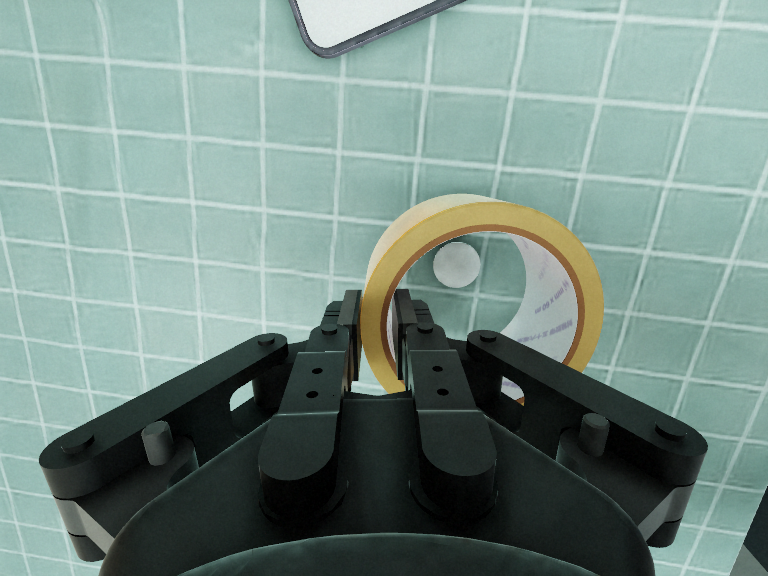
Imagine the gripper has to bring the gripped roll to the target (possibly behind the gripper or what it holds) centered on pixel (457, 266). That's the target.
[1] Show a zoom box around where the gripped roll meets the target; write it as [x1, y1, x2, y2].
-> [310, 100, 580, 370]
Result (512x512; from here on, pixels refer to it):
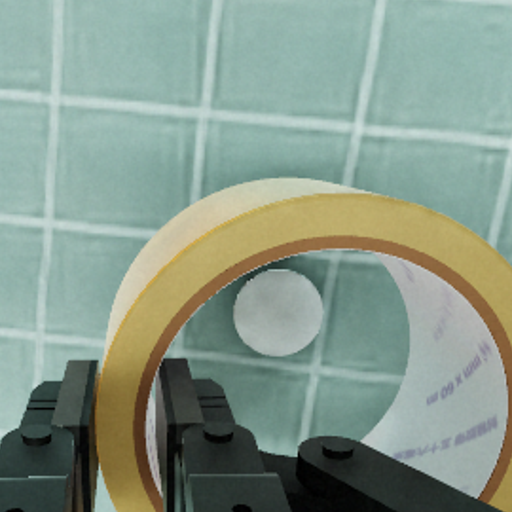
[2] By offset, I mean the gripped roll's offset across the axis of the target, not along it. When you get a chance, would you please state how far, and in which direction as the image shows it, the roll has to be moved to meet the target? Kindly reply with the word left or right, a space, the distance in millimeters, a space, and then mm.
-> right 3.6 mm
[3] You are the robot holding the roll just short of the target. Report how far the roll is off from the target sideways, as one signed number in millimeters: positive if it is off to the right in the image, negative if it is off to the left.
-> -3.6 mm
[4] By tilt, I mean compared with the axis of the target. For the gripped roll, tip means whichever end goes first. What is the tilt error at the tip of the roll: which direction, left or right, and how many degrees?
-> Left, 6°
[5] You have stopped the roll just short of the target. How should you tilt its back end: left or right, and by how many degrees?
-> Left, 6°
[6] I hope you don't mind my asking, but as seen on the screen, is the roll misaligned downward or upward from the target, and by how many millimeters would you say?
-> Downward, 2.6 mm
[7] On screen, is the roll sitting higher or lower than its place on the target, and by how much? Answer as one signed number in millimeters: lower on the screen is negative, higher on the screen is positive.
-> -2.6 mm
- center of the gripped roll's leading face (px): [276, 352]
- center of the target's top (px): [278, 315]
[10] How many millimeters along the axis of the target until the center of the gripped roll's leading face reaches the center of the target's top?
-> Unclear from nearly end-on: roughly 14 to 39 mm. A side view would settle it.
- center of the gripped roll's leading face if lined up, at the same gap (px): [290, 344]
